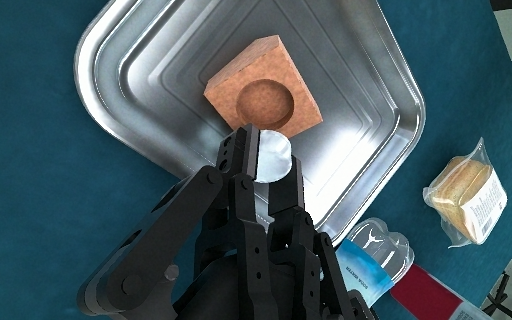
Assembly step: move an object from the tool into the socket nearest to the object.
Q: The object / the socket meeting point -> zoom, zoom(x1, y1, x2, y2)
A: zoom(190, 60, 340, 210)
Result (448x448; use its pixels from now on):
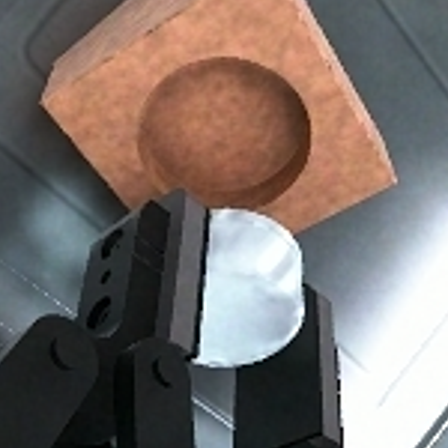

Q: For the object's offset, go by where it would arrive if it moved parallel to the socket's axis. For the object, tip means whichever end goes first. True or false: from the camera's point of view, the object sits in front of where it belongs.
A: False

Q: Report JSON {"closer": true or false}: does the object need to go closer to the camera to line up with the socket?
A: {"closer": true}

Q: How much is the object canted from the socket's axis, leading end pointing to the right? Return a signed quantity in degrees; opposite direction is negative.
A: -0.8

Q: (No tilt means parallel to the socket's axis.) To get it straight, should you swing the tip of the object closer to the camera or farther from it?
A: farther
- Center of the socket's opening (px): [223, 141]
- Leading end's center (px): [224, 263]
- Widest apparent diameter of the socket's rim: 176 px
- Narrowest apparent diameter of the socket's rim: 157 px
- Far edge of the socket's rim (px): [224, 215]
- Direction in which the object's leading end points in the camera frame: [0.00, -0.75, 0.66]
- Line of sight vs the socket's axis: 28.0°
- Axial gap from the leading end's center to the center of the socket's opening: 14 mm
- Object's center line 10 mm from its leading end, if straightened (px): [225, 292]
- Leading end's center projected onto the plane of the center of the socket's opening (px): [224, 226]
